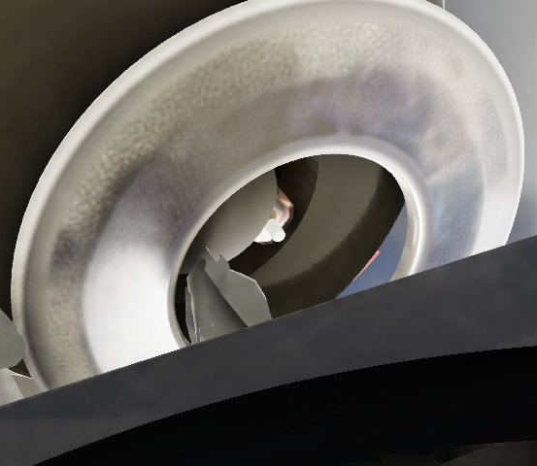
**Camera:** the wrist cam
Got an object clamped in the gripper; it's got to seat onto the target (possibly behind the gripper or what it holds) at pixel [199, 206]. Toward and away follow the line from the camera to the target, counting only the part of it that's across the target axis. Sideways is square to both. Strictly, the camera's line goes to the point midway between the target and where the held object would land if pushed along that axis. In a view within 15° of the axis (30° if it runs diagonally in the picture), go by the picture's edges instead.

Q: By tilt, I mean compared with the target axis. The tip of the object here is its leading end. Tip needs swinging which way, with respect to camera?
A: Toward the camera.

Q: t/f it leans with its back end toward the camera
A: true

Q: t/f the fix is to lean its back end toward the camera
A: false

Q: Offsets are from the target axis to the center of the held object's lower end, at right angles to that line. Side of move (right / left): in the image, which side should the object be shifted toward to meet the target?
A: Left

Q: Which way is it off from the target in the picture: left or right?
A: Right

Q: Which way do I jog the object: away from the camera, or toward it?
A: toward

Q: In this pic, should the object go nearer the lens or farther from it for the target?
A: Nearer

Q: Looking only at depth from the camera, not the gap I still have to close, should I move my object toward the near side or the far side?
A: Toward the near side.
